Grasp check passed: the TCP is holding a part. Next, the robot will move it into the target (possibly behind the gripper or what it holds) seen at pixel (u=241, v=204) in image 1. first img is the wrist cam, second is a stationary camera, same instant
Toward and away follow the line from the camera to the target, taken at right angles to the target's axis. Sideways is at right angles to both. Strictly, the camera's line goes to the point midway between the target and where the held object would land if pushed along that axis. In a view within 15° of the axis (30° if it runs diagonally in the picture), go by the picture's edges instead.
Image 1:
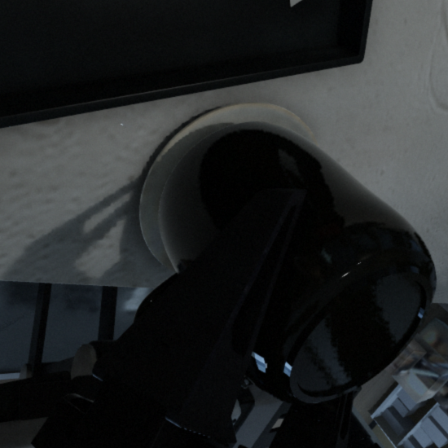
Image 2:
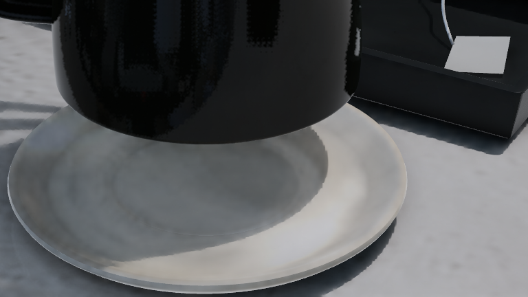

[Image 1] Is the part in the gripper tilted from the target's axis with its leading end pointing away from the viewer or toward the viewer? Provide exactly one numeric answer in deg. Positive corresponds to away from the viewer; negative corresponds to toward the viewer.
3

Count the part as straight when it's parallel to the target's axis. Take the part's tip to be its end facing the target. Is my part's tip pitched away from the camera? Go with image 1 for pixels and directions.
Yes.

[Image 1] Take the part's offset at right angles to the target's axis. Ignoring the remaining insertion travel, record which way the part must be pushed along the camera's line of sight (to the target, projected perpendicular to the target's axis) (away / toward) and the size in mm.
Away, 15.6 mm

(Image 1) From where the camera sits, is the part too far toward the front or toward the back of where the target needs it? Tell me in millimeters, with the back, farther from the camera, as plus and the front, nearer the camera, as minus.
-15.6 mm
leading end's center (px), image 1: (245, 207)
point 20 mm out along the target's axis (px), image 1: (257, 222)
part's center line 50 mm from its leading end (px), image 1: (296, 264)
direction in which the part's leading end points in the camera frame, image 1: [-0.45, -0.52, 0.73]
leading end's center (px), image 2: (207, 75)
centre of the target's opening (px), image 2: (207, 168)
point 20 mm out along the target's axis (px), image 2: (207, 109)
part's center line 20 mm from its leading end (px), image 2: (207, 12)
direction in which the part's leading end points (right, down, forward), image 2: [-0.01, 0.88, 0.47]
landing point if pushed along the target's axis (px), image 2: (208, 140)
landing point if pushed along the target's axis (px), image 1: (227, 187)

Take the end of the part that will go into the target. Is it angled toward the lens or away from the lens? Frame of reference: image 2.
Toward the lens
